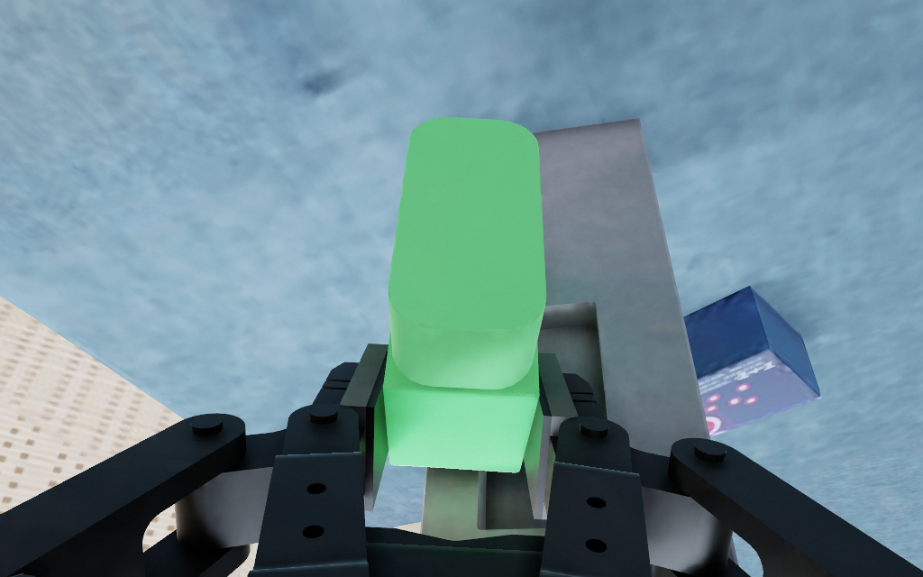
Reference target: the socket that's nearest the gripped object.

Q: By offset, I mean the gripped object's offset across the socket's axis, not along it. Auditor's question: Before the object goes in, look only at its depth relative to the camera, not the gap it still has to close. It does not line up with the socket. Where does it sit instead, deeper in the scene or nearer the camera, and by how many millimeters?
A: Deeper in the scene, 16.9 mm
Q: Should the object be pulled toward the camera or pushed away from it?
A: pulled
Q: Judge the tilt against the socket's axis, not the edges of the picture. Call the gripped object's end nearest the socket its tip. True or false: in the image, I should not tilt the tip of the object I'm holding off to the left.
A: True
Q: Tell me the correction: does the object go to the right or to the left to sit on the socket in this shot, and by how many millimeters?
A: To the right, 17.4 millimeters
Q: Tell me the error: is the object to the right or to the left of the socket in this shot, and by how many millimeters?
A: To the left, 17.4 millimeters
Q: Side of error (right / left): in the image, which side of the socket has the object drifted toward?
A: Left
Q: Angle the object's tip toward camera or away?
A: toward
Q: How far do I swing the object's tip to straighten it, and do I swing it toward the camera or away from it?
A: 4°, toward the camera
